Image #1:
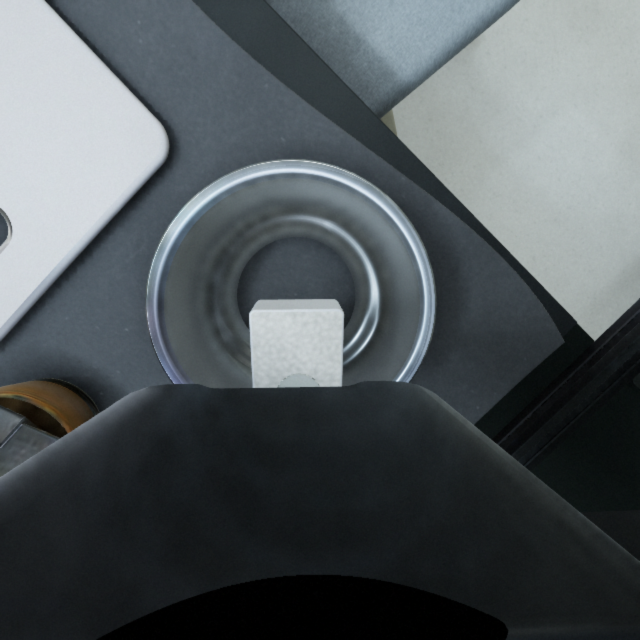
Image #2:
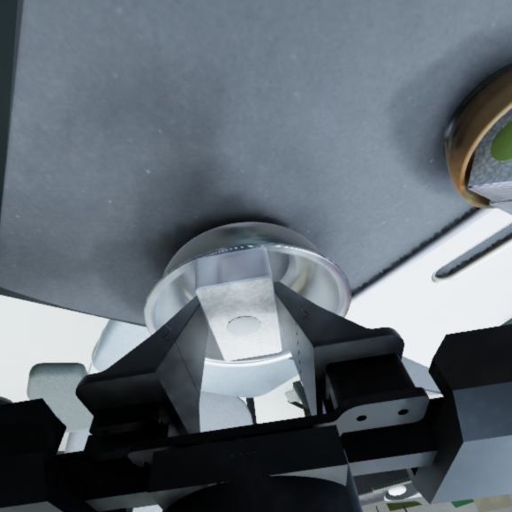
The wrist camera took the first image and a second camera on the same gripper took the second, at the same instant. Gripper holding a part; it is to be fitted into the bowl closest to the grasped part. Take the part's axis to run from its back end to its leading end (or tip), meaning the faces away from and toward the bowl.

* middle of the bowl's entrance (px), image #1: x=295, y=317
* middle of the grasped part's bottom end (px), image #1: x=298, y=373
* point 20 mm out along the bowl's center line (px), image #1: x=295, y=329
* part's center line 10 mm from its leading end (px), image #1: x=297, y=383
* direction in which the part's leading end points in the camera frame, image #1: [-0.06, -0.26, 0.97]
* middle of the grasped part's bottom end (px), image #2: x=241, y=295
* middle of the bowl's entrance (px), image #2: x=248, y=319
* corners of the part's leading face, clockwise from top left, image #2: x=193, y=257, x=266, y=244, x=277, y=324, x=222, y=333
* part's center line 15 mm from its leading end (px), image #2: x=243, y=317
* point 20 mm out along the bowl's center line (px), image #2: x=252, y=346
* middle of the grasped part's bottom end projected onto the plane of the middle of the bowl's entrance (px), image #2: x=241, y=293
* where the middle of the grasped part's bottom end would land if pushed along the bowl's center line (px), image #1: x=298, y=372

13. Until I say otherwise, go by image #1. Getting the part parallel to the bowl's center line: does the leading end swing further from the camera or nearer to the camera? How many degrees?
further, 0.6°

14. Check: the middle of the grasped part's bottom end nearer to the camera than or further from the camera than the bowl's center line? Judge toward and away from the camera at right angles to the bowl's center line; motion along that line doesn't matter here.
further

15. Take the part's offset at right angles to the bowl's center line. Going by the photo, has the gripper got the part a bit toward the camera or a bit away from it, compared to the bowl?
A bit away from the camera, 26.5 mm.

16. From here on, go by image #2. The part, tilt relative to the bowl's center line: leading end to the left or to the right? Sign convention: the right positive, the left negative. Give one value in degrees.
0.2
